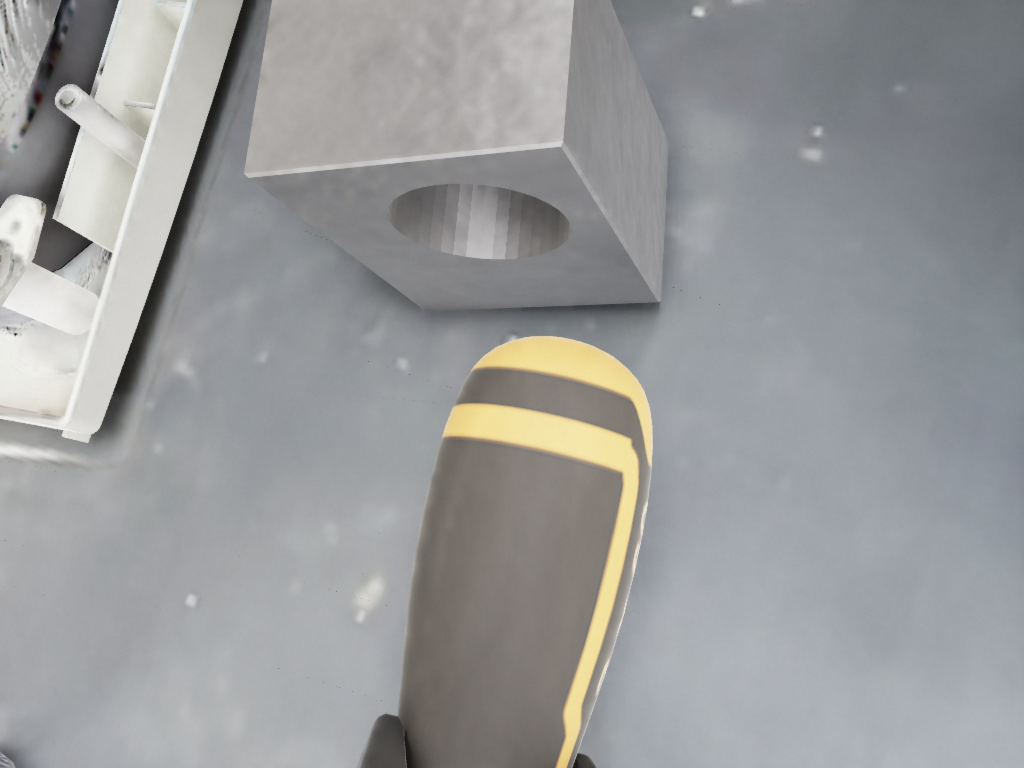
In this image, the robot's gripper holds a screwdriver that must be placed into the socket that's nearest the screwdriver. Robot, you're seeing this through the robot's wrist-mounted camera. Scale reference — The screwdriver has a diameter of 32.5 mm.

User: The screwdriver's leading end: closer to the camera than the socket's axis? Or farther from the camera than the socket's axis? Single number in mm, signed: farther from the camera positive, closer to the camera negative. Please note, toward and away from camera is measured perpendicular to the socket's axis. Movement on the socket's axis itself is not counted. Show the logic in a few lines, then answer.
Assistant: Leading end at [570, 344], socket at [479, 224]
Gap along the axis ≈ 28.5 mm
Pushed straight in, it lands at [582, 174]
Its miss has a component of 58.4 px closer to the camera
Scale that way ≈ 2.44 px/mm
Offset = 58.4 / 2.44 = 23.9 mm
Answer: -23.9
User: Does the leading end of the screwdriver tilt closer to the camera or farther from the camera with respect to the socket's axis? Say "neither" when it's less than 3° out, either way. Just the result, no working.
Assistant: neither
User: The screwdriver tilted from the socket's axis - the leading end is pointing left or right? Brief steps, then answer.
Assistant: Leading end at [570, 344]
50 mm back along its center line: [494, 672]
If it were straight, that would be at [546, 682]
The difference has a component of 52.1 px left
At about 7.0 px/mm, that's 52.1 / 7.0 = 7.4 mm
Its back end leans asin(7.4 / 50) = 9° that way, so its leading end points right
Answer: right
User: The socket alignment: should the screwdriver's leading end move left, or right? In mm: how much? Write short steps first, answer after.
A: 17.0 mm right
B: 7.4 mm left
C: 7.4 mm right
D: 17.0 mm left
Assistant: Leading end at [570, 344], socket at [479, 224]
Gap along the axis ≈ 28.5 mm
Pushed straight in, it lands at [582, 174]
Its miss has a component of 98.1 px right
Scale that way ≈ 5.77 px/mm
Offset = 98.1 / 5.77 = 17.0 mm
Answer: D
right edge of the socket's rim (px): [571, 232]
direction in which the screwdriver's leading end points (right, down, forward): [0.23, -0.95, 0.19]
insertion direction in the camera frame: [0.08, -0.97, 0.24]
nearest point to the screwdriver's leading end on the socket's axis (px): [465, 373]
